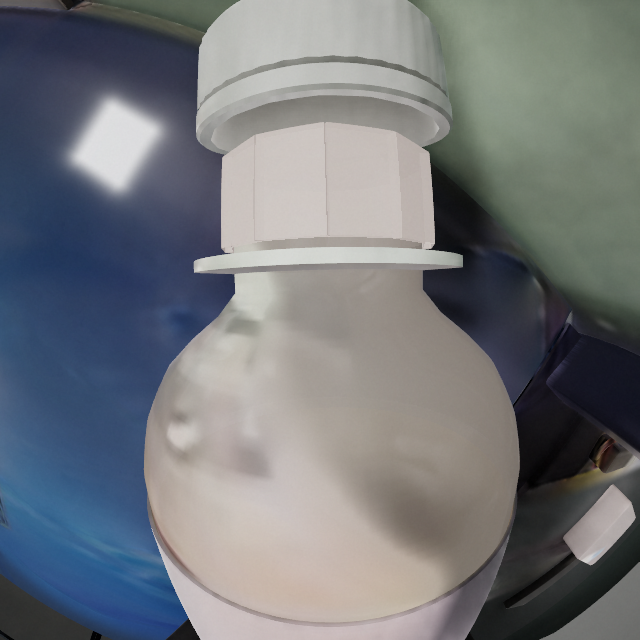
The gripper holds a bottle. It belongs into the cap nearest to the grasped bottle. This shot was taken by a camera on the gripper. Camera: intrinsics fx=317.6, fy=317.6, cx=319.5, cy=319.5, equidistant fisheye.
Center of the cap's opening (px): [325, 135]
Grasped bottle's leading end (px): [326, 168]
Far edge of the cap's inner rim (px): [326, 157]
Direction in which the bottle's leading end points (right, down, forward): [-0.02, -0.99, -0.14]
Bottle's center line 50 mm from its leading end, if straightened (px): [336, 433]
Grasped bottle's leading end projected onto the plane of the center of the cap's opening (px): [324, 139]
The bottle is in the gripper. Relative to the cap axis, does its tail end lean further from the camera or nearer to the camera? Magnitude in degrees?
Nearer, 10 deg
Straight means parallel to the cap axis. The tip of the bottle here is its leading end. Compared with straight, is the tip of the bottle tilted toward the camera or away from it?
The tip is tilted 10° away from the camera.
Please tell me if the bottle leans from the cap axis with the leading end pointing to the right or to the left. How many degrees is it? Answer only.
Right, 1 deg
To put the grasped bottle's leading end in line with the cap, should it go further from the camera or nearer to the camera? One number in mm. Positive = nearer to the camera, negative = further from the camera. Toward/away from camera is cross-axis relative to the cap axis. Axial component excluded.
+2.0
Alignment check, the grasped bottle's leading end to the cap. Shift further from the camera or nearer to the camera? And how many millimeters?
Nearer, 2.0 mm
